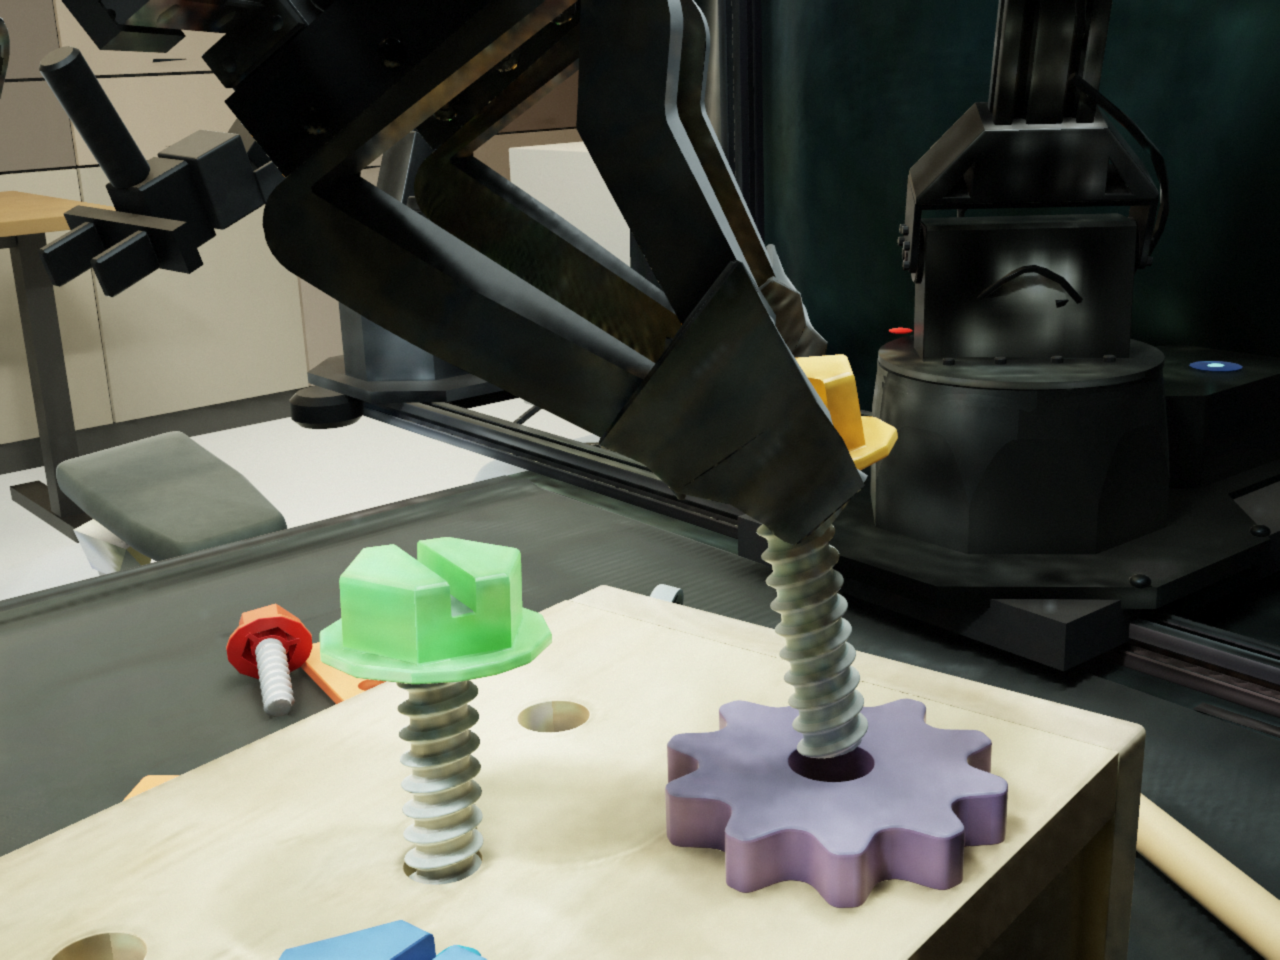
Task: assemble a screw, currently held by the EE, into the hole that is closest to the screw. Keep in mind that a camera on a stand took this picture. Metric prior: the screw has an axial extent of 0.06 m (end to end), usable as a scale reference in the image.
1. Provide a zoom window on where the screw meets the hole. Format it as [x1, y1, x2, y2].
[690, 460, 1060, 830]
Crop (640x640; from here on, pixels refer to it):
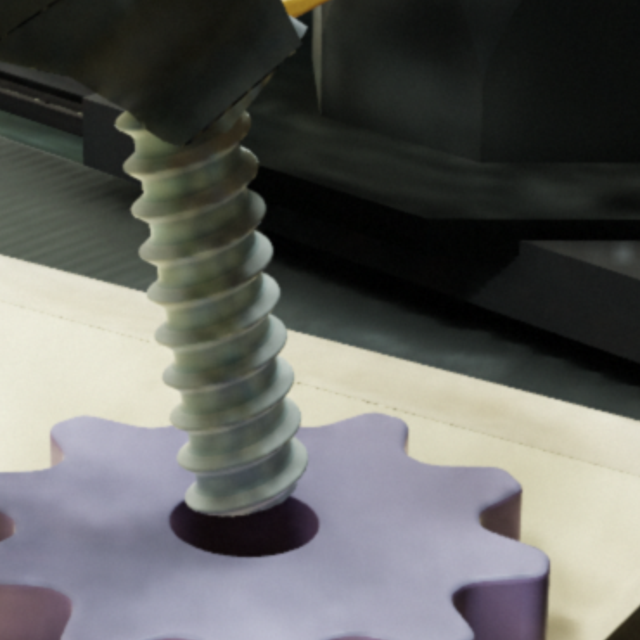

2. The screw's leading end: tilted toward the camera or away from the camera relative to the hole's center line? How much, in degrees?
Toward, 1°

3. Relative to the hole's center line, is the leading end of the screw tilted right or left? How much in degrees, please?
Right, 9°

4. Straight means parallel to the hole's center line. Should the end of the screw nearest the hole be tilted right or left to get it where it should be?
left
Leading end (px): [244, 495]
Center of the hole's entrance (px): [244, 520]
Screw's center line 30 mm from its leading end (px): [188, 184]
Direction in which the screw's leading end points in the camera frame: [0.19, 0.95, 0.25]
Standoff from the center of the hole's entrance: 2 mm
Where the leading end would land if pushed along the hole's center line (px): [243, 518]
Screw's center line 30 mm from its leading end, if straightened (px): [244, 182]
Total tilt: 9°
